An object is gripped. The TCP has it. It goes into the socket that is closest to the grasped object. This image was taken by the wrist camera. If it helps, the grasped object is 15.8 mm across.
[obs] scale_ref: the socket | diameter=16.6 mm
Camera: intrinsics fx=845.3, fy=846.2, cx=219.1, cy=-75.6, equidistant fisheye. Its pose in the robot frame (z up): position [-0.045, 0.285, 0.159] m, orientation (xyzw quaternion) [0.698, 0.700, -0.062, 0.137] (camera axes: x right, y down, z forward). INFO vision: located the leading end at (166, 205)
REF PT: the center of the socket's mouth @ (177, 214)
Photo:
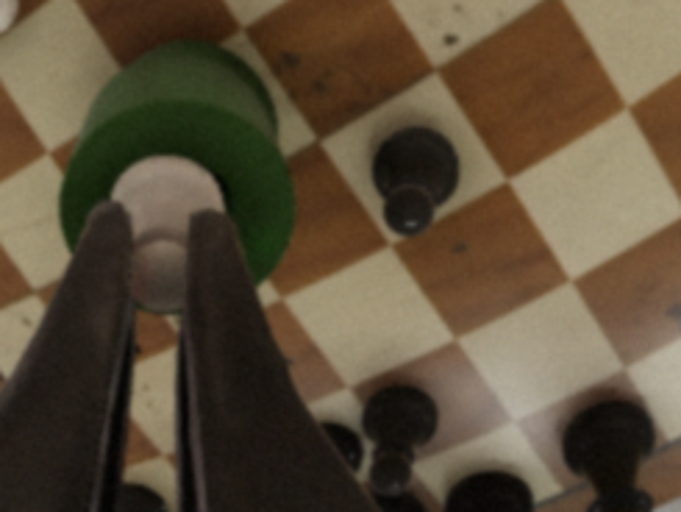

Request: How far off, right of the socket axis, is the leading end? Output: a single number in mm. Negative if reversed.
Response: -1.5
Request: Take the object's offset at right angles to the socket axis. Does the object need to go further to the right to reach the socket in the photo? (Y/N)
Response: Y
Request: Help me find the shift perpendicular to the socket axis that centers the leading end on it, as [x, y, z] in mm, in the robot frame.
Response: [1.8, 1.4, -0.4]
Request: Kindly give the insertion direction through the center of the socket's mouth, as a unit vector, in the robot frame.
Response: [0.06, -0.33, -0.94]
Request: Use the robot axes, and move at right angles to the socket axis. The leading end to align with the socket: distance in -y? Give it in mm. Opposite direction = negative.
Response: -1.4
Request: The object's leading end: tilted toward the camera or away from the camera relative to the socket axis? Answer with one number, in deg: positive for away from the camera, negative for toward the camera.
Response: -4
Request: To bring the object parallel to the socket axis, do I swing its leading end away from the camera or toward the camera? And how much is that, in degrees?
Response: away, 4°
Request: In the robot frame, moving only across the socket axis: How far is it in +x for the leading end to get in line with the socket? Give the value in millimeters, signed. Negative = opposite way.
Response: 1.8
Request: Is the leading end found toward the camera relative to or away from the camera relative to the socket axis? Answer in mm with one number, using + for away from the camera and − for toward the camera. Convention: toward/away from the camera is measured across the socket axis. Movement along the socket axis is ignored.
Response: -1.7
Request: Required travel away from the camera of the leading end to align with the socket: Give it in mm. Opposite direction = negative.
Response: 1.7
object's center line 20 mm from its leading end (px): (163, 277)
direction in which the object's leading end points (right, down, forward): [-0.04, -0.12, 0.99]
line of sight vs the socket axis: 22°
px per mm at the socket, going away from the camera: 6.4
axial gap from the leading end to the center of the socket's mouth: 1.0 mm
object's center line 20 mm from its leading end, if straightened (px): (165, 267)
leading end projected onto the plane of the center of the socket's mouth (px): (166, 203)
